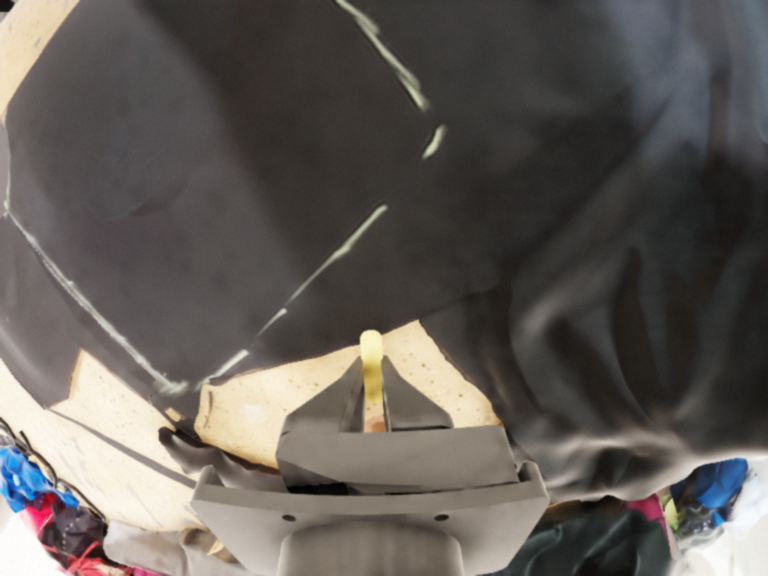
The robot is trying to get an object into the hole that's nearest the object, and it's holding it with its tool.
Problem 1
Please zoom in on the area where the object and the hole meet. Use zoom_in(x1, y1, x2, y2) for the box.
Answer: zoom_in(300, 330, 440, 470)
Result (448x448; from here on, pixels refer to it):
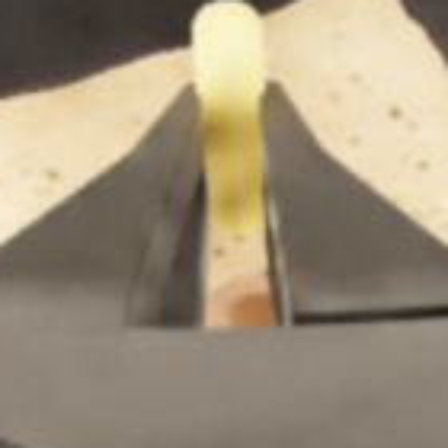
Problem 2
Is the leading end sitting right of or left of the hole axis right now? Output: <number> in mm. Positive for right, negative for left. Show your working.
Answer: Leading end at (238, 226), hole at (259, 318)
Gap along the axis ≈ 21.2 mm
Pushed straight in, it lands at (245, 313)
Its miss has a component of 13.7 px left
Scale that way ≈ 5.77 px/mm
Offset = 13.7 / 5.77 = 2.4 mm
Answer: -2.4
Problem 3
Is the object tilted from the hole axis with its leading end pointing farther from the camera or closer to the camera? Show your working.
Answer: If it were straight, the object would be seen about 47° from end-on
It's seen about 56° from end-on
Its tail end leans 56 - 47 = 9° farther from the camera, so its leading end points closer to the camera
Answer: Closer
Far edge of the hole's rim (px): (257, 293)
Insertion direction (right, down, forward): [0.04, 0.90, 0.43]
